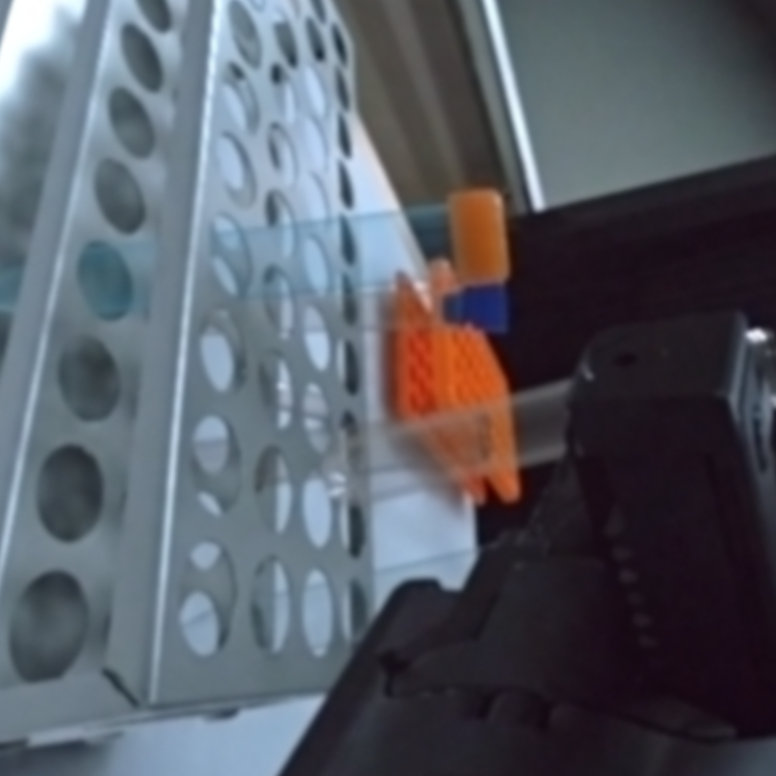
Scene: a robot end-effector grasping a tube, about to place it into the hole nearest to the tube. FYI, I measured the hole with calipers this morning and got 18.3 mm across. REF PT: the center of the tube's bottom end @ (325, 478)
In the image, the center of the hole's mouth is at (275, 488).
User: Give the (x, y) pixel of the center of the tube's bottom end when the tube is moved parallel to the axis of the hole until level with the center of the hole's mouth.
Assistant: (278, 486)

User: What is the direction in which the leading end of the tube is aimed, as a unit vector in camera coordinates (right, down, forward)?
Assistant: [-0.96, 0.27, 0.13]

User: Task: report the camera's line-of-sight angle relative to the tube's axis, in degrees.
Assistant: 63

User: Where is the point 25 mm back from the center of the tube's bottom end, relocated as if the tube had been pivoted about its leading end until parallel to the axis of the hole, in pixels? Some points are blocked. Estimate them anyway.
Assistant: (435, 457)

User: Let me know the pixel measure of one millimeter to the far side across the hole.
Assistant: 2.1

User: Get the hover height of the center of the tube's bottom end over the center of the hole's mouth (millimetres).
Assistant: 10.7

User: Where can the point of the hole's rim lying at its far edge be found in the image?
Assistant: (293, 485)

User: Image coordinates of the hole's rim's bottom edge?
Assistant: (279, 532)

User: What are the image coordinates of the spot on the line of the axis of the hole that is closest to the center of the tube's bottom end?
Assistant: (322, 480)

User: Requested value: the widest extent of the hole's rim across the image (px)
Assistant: 87

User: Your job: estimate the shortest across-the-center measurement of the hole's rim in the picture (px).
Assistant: 39

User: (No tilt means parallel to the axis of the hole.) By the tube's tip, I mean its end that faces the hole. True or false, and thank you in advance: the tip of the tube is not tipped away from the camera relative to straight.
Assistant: False

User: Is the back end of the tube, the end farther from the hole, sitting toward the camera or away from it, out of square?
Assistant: Toward the camera

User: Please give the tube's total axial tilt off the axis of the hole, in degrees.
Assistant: 5
